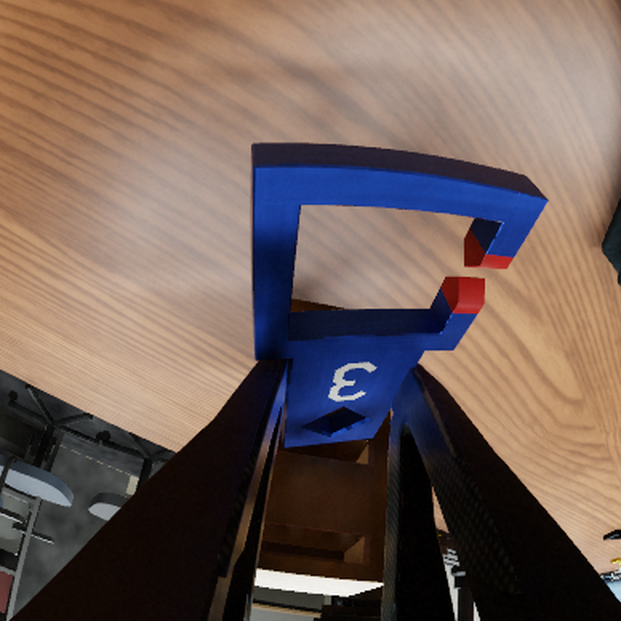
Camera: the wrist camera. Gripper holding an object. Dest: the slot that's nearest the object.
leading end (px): [327, 432]
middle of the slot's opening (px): [322, 445]
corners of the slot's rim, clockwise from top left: [277, 426], [368, 440], [368, 464], [273, 449]
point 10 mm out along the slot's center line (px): [328, 430]
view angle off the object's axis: 25 deg
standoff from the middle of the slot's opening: 2.5 mm
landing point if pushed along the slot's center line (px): [326, 436]
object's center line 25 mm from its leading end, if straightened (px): [345, 386]
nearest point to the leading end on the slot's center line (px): [323, 441]

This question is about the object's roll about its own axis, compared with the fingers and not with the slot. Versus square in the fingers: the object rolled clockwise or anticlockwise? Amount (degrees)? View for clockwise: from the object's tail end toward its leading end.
anticlockwise, 15 deg

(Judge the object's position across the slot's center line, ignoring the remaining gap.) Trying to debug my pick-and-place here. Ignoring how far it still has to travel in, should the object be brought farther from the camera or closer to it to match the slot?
Closer

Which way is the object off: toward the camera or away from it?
Away from the camera, 3.4 mm.

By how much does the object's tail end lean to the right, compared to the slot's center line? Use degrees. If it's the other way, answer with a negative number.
-1

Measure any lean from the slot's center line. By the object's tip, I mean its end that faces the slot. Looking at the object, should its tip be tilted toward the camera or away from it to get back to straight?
toward

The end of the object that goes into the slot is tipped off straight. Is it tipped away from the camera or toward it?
away

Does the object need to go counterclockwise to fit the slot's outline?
No
